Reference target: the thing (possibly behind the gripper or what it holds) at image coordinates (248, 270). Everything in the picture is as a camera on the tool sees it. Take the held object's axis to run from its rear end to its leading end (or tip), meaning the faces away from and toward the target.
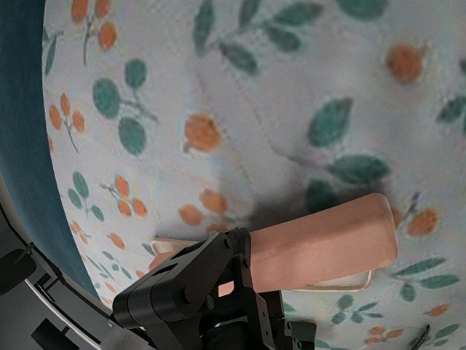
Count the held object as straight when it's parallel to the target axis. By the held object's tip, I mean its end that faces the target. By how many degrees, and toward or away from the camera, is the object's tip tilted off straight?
4 degrees, away from the camera.
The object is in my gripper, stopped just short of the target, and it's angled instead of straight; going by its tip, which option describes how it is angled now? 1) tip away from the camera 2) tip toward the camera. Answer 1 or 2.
1
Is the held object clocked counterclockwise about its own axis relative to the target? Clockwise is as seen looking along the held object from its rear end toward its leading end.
Yes
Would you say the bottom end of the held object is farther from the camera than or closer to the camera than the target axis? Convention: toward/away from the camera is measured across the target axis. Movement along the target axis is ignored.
Closer
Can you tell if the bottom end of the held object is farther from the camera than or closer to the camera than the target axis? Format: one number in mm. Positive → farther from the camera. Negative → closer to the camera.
-27.8
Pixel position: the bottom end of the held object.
[253, 257]
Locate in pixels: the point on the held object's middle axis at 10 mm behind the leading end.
[250, 266]
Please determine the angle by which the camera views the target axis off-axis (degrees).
53°
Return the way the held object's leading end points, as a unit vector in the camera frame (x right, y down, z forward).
[0.32, -0.40, 0.86]
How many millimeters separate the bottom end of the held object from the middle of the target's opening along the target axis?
8.0 mm
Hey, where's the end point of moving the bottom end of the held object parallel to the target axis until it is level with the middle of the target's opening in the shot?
[256, 250]
